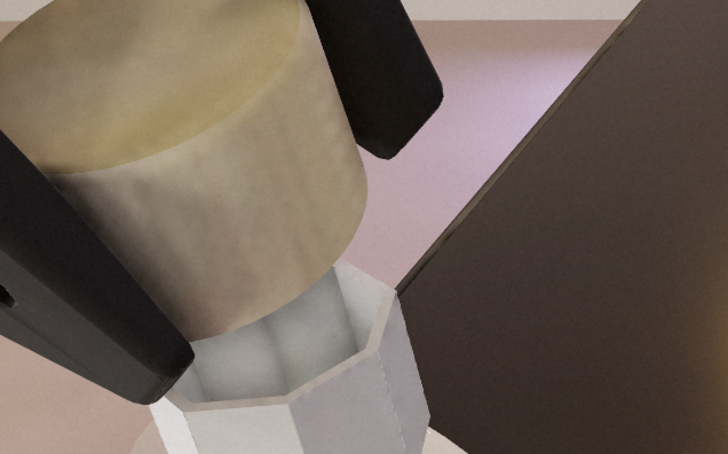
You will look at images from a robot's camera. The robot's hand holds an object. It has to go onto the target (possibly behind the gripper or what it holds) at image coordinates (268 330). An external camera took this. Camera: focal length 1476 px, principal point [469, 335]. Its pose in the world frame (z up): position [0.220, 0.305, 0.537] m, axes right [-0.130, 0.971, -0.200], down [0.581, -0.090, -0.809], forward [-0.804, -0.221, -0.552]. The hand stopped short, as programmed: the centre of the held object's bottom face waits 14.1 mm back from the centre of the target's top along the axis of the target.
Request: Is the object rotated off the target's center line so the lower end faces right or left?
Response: Right

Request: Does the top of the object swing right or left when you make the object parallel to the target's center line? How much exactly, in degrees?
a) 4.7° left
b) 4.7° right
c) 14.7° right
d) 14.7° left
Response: b

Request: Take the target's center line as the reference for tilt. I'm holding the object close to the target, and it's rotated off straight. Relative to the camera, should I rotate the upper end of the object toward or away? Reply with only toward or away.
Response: away

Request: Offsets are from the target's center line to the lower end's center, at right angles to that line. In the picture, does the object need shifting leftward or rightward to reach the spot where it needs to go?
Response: It needs shifting rightward.

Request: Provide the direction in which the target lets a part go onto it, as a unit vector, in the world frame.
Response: [0.00, 0.00, -1.00]

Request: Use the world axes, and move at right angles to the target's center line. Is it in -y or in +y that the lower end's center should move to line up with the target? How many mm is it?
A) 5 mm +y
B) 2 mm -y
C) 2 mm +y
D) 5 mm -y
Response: C

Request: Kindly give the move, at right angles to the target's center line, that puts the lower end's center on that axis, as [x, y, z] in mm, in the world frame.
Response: [-0.5, 2.3, 0.0]

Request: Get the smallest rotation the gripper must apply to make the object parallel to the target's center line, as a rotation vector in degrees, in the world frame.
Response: [0, -11, 0]
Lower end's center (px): [207, 221]
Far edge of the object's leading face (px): [175, 133]
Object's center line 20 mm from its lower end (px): [130, 60]
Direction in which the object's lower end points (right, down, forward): [0.22, 0.68, 0.70]
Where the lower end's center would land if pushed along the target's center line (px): [246, 334]
